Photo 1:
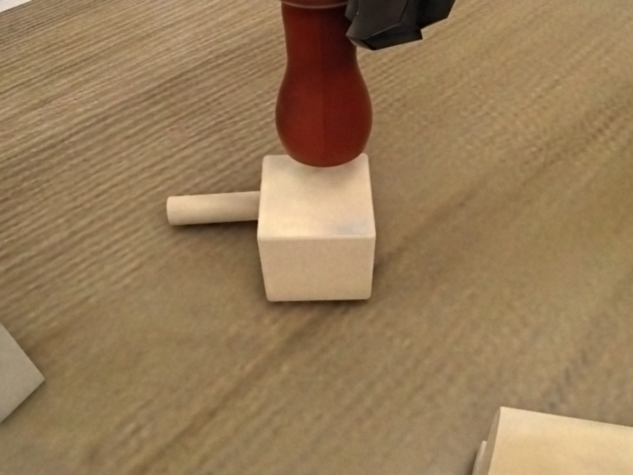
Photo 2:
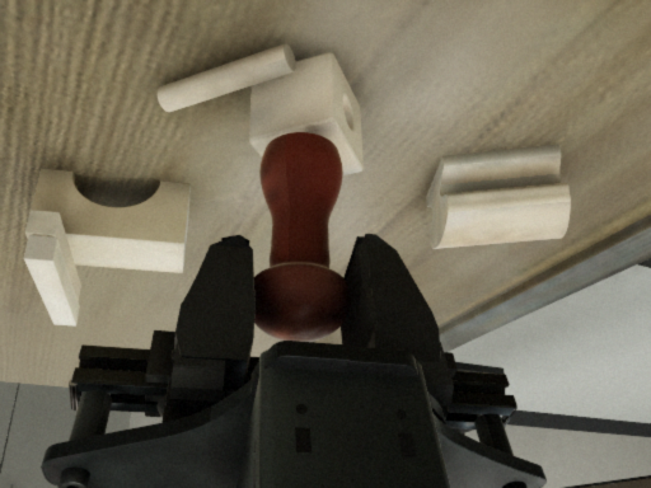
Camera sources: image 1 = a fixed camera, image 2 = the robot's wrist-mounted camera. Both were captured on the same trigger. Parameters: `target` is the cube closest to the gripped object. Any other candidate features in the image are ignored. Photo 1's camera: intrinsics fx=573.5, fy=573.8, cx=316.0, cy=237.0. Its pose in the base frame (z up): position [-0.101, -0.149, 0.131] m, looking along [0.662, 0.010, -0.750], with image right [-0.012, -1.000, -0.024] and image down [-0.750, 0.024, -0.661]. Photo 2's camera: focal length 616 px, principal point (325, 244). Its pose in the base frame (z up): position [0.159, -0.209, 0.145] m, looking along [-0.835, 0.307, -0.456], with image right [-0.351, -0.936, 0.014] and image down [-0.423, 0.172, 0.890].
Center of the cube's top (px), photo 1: (315, 189)
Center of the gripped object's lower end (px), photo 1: (324, 139)
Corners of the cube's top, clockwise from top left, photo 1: (262, 153), (367, 150), (376, 232), (256, 235)
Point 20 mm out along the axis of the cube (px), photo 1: (313, 127)
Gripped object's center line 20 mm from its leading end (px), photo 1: (322, 72)
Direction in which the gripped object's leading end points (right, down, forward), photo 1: [0.04, 0.66, 0.75]
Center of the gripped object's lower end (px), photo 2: (301, 153)
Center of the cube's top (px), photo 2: (308, 158)
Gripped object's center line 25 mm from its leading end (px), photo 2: (300, 226)
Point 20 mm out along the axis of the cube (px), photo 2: (308, 211)
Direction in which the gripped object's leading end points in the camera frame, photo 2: [0.00, -0.89, 0.45]
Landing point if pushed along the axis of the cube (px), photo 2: (301, 136)
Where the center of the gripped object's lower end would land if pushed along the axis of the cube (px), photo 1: (325, 159)
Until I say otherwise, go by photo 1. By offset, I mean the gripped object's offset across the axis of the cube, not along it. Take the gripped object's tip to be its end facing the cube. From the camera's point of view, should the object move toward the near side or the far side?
Toward the near side.
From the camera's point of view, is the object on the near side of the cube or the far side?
The far side.
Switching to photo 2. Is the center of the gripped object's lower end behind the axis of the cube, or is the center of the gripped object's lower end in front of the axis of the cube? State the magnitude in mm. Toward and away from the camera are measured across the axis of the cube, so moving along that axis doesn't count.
11.9 mm in front
